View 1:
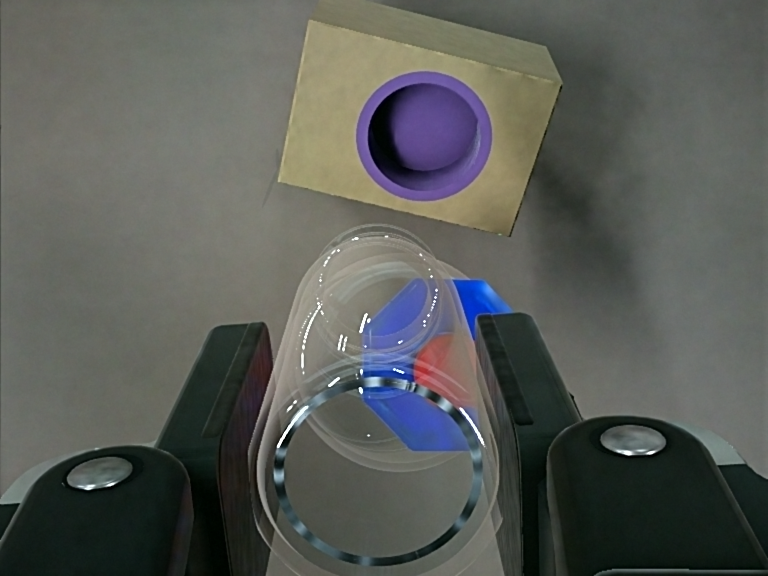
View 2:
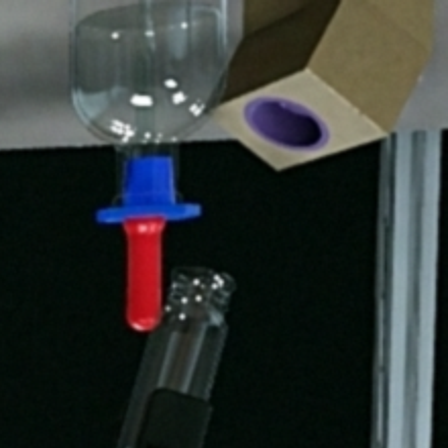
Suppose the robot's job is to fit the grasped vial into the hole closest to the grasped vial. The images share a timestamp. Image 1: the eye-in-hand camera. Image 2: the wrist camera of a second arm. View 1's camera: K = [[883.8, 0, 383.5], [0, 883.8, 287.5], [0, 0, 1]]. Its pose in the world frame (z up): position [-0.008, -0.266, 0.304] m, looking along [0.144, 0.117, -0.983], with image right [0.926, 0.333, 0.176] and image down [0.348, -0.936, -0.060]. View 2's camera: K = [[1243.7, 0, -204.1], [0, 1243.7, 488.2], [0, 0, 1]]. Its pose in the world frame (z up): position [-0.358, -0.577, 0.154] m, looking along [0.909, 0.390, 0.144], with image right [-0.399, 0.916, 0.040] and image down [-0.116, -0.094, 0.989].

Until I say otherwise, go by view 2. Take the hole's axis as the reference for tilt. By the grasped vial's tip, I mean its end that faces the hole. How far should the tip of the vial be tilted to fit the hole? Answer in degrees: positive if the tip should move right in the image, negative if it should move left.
+12°
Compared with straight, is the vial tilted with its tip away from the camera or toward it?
It's tilted with its tip toward the camera.
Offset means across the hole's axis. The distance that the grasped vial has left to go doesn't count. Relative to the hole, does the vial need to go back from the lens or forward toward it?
Back from the lens, 8.1 mm.
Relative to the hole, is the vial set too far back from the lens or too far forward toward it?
Too far forward toward the lens, 8.1 mm.
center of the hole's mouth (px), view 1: (423, 138)
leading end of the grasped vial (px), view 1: (376, 286)
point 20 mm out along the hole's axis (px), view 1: (423, 168)
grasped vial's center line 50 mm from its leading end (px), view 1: (377, 396)
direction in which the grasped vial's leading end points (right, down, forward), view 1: [-0.01, -0.27, 0.96]
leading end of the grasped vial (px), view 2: (203, 276)
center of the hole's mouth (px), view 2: (285, 124)
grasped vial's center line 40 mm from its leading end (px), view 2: (175, 378)
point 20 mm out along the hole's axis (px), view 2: (262, 168)
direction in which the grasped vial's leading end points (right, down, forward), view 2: [0.28, -0.96, 0.04]
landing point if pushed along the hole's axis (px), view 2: (290, 114)
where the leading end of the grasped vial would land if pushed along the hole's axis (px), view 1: (392, 146)
